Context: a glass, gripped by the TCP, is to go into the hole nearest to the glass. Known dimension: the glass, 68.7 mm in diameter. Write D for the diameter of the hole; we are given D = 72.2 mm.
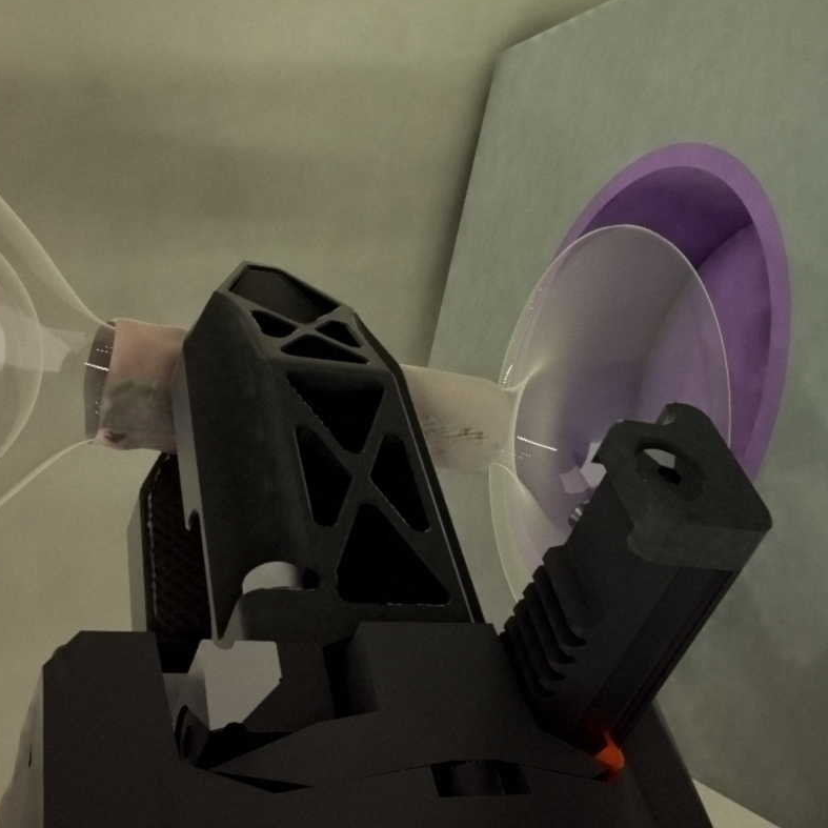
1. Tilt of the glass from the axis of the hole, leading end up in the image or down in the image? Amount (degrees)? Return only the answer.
up, 6°
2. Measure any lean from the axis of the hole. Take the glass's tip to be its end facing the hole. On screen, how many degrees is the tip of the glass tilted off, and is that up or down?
6°, up
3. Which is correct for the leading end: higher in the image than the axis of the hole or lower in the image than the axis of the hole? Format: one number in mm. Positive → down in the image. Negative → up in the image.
10.9
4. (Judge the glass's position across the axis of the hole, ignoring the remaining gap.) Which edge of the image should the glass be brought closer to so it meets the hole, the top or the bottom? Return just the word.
top
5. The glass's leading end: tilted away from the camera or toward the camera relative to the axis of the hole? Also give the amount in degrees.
away, 1°
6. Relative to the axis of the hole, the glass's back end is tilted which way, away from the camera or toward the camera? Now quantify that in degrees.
toward, 1°
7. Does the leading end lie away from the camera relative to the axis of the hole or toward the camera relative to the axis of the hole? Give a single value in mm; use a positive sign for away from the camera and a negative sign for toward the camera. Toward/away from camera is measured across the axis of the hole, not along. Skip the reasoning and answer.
-4.6
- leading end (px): x=598, y=437
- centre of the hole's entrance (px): x=624, y=374
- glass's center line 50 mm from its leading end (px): x=299, y=404
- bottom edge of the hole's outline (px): x=571, y=588
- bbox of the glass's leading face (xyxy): [499, 227, 732, 660]
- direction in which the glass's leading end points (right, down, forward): [0.89, 0.15, 0.43]
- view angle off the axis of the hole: 58°
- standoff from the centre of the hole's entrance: 4.8 mm
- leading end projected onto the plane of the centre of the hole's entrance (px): x=622, y=443
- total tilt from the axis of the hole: 6°
